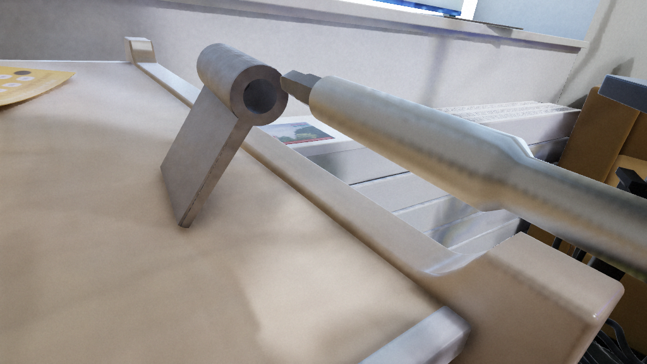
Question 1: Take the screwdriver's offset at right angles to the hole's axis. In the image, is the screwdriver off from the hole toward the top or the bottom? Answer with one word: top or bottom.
top
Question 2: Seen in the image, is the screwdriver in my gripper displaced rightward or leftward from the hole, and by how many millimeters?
Rightward, 1.3 mm
